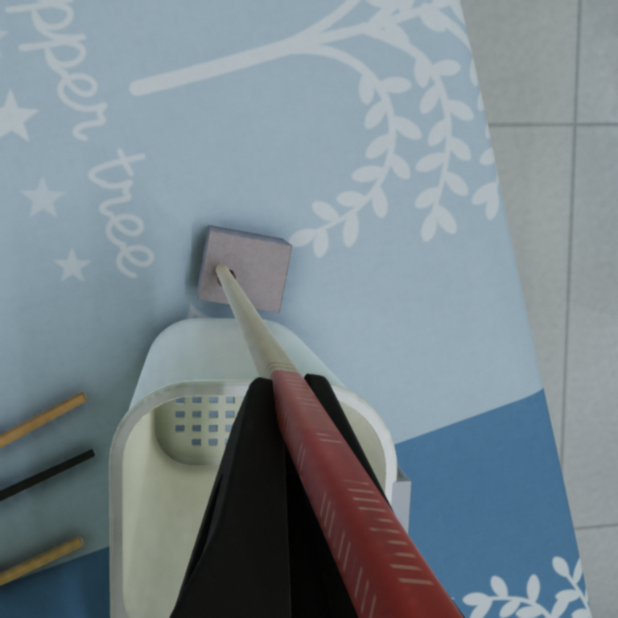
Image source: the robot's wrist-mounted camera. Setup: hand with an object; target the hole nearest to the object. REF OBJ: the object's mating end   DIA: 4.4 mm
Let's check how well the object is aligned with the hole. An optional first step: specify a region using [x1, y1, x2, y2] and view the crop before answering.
[170, 210, 270, 310]
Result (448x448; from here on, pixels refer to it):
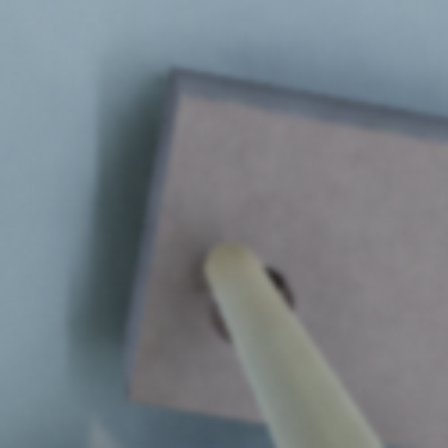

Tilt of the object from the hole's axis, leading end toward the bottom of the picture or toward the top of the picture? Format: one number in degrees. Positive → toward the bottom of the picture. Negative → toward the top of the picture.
0

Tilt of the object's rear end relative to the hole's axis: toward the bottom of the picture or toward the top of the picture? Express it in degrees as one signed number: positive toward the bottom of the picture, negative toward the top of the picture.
0

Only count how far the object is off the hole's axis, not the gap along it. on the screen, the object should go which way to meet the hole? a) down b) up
a

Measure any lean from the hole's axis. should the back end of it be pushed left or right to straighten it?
left

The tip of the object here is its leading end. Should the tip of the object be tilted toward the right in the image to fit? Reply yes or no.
yes

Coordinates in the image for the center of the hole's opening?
(251, 306)

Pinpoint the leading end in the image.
(231, 267)

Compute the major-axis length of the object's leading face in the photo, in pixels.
53

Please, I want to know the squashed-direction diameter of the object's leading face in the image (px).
52

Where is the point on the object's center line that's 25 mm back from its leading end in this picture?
(253, 310)

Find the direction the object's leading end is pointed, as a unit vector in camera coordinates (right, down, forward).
[-0.18, -0.17, 0.97]

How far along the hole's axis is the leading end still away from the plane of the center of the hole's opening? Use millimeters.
Unclear from nearly end-on: roughly 0 to 19 mm. A side view would help.

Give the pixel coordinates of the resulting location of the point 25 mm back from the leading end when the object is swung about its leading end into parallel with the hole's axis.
(243, 309)

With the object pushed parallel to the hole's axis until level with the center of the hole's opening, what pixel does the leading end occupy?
(230, 264)
